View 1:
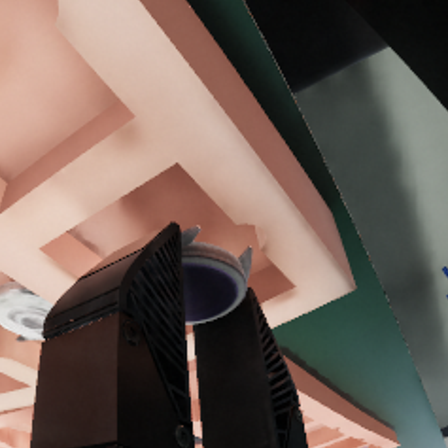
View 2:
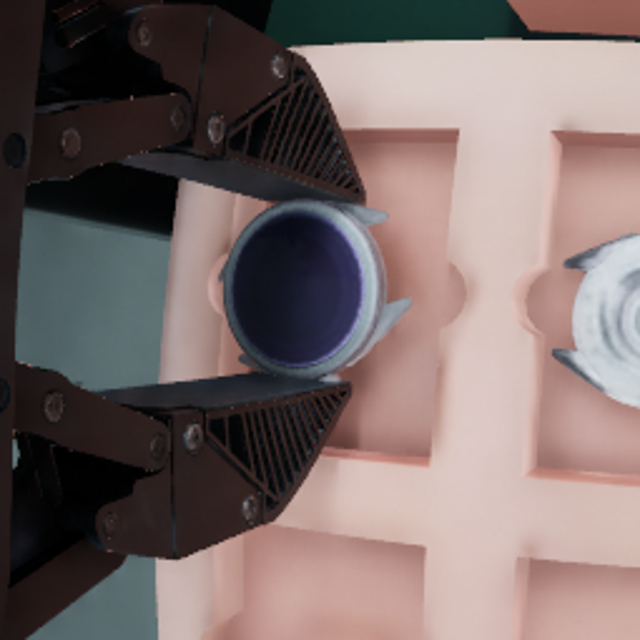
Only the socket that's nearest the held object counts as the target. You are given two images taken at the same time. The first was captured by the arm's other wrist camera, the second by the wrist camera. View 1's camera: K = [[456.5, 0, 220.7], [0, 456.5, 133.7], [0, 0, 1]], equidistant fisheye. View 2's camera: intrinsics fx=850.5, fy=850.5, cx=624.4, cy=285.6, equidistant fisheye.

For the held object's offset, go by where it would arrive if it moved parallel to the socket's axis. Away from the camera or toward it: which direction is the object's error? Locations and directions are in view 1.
Toward the camera.

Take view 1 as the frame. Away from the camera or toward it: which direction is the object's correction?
Away from the camera.

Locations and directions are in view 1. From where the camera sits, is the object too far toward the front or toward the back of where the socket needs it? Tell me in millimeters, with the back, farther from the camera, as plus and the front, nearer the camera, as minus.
-1.5 mm

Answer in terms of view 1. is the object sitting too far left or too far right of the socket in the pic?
too far right

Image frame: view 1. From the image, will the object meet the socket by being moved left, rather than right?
Yes

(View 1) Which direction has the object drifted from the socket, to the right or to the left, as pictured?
It has drifted to the right.
